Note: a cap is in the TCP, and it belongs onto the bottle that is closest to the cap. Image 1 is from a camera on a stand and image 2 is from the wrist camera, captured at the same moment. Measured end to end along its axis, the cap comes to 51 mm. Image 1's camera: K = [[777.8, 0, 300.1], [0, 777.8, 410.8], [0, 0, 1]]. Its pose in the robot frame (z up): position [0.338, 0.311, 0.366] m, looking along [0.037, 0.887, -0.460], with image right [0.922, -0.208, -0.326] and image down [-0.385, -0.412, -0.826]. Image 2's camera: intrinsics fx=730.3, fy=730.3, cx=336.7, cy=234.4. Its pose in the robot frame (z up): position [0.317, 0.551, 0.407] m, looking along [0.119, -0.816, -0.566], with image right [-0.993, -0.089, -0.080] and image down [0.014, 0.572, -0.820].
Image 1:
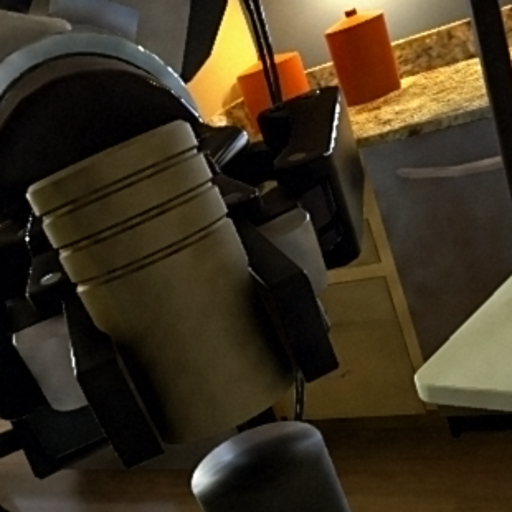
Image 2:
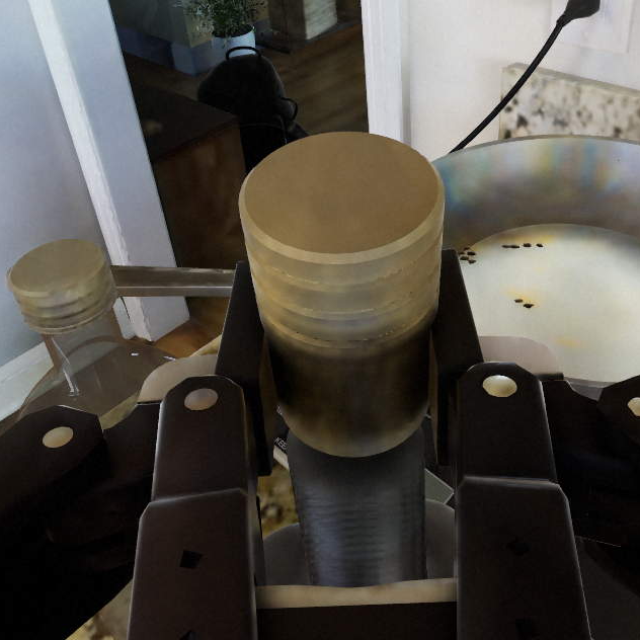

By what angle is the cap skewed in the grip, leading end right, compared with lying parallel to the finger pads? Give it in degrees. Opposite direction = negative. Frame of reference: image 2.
0

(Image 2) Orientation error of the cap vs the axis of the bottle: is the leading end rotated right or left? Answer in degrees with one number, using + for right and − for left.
-1

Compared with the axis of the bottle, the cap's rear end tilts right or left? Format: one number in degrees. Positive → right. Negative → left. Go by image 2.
1

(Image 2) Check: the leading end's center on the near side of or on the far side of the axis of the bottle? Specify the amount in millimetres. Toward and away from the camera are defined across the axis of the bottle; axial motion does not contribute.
0.4 mm to the far side

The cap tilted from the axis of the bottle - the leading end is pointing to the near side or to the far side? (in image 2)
Far side
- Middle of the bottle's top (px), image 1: [256, 461]
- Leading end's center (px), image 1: [227, 404]
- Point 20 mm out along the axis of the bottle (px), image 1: [220, 379]
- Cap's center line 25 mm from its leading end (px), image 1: [171, 289]
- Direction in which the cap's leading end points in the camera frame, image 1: [0.39, 0.86, 0.34]
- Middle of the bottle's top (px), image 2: [354, 440]
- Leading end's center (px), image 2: [353, 389]
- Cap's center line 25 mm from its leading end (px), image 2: [348, 303]
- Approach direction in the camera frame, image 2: [0.08, 0.82, 0.57]
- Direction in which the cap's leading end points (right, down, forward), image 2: [0.05, 0.74, 0.67]
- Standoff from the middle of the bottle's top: 14.7 mm
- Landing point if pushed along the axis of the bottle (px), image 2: [358, 438]
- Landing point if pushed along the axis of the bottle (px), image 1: [253, 463]

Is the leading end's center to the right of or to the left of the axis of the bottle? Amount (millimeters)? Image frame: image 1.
0.8 mm left
